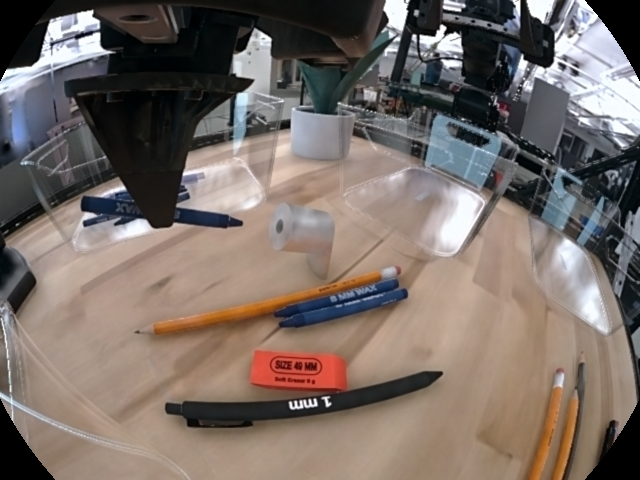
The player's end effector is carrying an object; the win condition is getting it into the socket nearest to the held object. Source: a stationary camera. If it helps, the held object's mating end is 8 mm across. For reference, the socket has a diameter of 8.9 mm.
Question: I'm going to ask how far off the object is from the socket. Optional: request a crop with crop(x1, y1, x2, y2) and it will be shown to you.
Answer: crop(180, 170, 300, 290)
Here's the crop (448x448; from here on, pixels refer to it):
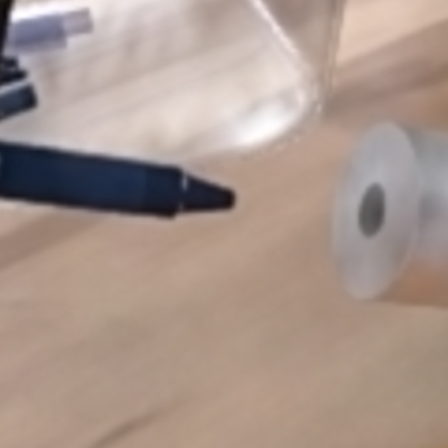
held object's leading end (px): (234, 200)
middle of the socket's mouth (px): (371, 210)
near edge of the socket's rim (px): (385, 212)
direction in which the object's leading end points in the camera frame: [0.78, 0.09, 0.62]
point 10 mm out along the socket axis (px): (315, 201)
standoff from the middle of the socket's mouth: 22.7 mm
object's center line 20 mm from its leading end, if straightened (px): (104, 181)
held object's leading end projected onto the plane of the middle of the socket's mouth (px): (366, 219)
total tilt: 1°
